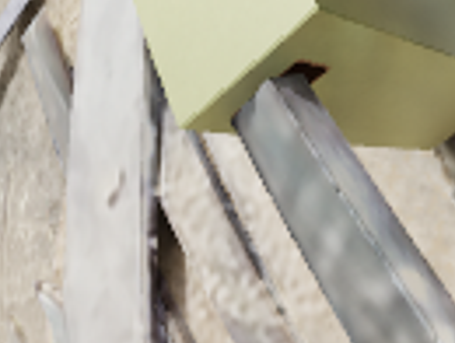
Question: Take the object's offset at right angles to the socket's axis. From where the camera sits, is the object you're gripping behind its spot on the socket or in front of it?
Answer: In front
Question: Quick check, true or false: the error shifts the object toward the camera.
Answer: True
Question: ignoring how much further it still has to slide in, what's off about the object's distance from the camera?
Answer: it's too close
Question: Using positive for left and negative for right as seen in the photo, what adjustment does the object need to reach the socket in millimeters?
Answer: -3 mm
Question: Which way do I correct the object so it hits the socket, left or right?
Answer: right
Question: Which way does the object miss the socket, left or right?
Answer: left
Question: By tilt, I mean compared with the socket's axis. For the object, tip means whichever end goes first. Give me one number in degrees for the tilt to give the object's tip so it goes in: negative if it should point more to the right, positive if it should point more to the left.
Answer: -5°
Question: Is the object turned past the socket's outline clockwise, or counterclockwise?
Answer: counterclockwise
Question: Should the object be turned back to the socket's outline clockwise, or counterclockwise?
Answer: clockwise
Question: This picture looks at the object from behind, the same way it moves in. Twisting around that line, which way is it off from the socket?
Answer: Counterclockwise.
